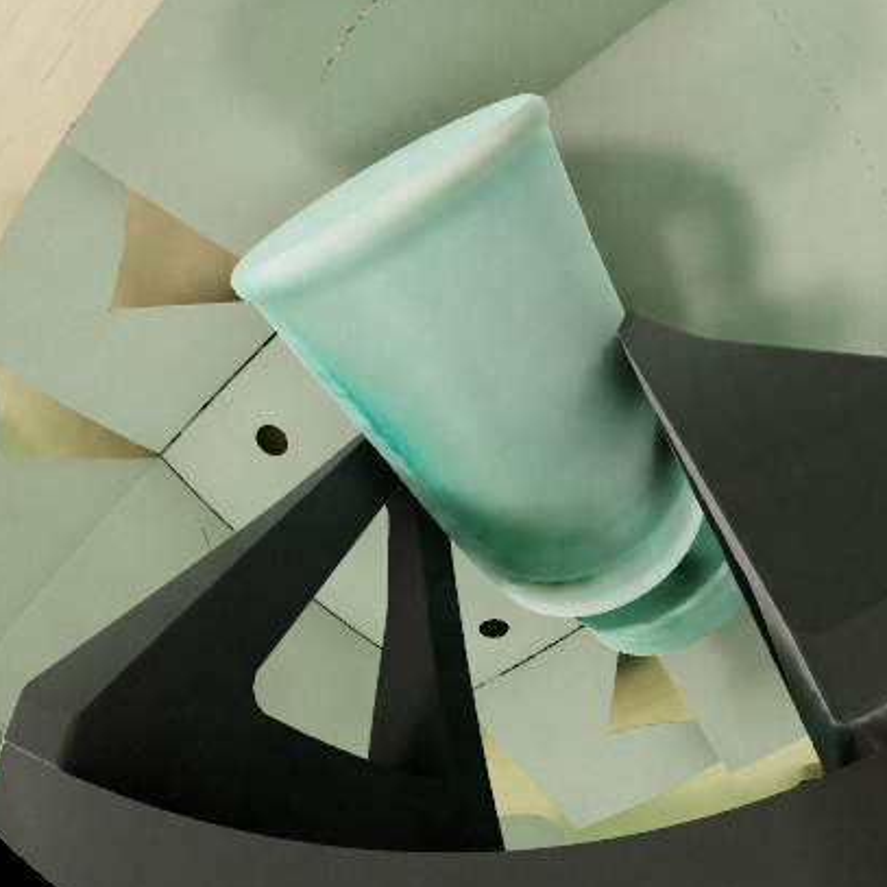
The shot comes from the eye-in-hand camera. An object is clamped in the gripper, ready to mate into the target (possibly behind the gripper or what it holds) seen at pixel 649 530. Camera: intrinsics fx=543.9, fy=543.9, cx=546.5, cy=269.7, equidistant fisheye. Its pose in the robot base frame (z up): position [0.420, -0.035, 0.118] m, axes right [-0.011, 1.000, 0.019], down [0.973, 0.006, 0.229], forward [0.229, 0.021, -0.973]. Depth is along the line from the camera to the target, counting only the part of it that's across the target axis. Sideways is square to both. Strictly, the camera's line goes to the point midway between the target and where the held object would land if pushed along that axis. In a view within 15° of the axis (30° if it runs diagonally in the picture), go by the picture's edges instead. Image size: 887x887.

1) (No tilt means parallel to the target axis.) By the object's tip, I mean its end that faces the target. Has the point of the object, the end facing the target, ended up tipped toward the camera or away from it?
Away from it
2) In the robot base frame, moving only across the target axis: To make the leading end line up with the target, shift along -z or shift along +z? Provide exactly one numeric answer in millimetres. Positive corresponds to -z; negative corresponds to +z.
4.4
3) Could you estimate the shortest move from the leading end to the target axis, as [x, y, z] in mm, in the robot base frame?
[-3.1, 3.7, -4.4]
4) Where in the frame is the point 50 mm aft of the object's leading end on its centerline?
(465, 323)
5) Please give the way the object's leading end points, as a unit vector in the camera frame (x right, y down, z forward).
[0.43, 0.82, 0.38]
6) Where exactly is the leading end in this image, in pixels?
(591, 514)
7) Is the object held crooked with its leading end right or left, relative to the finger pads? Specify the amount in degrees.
0°
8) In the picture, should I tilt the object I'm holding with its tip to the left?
No
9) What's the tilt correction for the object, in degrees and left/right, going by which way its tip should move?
9° right
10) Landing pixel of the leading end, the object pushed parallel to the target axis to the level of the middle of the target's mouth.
(634, 554)
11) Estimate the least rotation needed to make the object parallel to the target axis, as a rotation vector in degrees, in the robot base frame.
[6, -8, 13]
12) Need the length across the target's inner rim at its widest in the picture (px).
218 px
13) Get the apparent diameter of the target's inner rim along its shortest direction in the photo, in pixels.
133 px
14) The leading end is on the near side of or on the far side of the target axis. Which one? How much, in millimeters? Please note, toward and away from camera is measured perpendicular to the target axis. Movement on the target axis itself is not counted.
Near side, 2.4 mm
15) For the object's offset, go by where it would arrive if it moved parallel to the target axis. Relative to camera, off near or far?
Near
